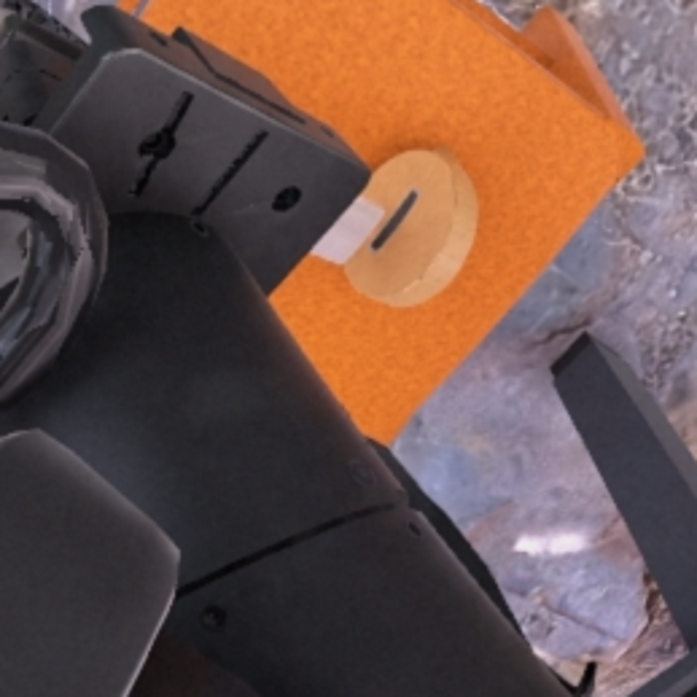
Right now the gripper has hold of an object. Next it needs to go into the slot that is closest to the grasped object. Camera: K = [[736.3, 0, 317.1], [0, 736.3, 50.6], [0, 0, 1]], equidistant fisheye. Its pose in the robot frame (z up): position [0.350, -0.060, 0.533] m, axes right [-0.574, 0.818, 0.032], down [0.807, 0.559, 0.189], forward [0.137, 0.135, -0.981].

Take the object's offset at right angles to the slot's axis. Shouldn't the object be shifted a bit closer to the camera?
No
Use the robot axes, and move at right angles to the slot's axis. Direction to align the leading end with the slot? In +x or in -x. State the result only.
-x
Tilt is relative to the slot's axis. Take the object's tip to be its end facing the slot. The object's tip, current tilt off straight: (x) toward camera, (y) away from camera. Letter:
y
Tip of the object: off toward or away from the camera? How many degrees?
Away, 9°
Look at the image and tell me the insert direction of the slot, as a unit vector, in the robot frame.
[0.00, 0.94, -0.34]
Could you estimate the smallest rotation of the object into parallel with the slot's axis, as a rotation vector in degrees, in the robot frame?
[9, 1, 4]
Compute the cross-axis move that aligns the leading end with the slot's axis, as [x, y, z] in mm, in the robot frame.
[-8.6, -2.8, -7.6]
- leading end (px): (361, 236)
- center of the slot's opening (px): (394, 222)
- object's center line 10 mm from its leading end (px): (345, 229)
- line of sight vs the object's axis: 43°
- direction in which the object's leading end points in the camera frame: [0.66, 0.45, 0.60]
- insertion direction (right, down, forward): [0.76, 0.46, 0.46]
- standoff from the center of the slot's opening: 15.5 mm
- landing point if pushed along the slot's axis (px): (389, 249)
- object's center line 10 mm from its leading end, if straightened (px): (342, 228)
